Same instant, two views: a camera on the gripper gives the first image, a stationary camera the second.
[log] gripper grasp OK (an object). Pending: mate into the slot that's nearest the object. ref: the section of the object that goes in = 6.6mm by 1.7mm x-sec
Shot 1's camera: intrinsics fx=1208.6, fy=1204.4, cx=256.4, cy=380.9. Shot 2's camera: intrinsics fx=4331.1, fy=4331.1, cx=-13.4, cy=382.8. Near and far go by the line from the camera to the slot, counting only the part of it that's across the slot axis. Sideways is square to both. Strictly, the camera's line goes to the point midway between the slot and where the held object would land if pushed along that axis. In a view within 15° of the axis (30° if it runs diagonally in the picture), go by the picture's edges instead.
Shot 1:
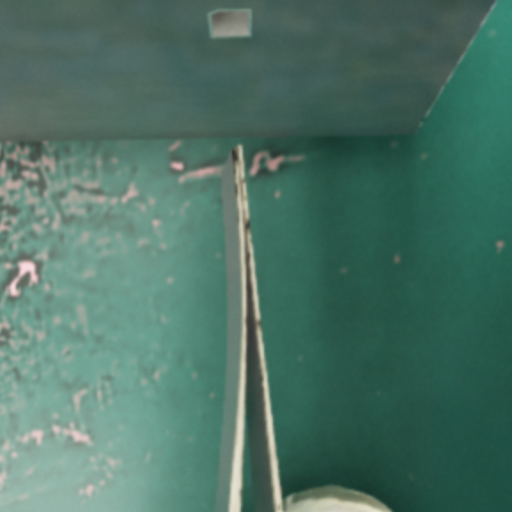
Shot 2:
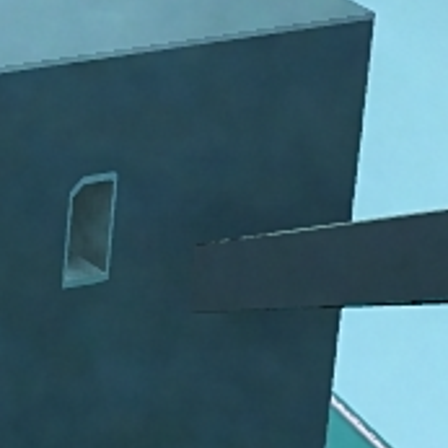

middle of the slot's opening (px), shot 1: (230, 23)
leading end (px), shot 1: (231, 158)
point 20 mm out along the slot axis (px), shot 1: (233, 190)
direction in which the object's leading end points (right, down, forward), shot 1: [-0.04, -0.92, 0.40]
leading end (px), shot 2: (194, 278)
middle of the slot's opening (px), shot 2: (89, 230)
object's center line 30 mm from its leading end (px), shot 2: (404, 268)
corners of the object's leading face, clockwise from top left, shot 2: (190, 243), (202, 244), (197, 313), (185, 311)
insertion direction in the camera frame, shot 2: [-0.54, -0.37, 0.76]
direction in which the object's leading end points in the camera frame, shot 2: [-0.54, 0.01, 0.84]
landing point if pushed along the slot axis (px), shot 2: (89, 213)
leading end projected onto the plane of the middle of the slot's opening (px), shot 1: (228, 19)
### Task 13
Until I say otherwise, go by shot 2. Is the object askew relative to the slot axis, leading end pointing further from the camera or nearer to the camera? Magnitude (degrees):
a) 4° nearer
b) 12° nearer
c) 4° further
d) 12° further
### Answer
d
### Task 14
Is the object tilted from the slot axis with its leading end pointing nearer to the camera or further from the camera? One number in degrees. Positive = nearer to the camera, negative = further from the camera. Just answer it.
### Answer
-12
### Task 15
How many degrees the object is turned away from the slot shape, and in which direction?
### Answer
15° clockwise
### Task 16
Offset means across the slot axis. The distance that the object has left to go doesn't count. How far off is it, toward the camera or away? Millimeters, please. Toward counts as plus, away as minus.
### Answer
+1 mm
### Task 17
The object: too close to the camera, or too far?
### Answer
Too close
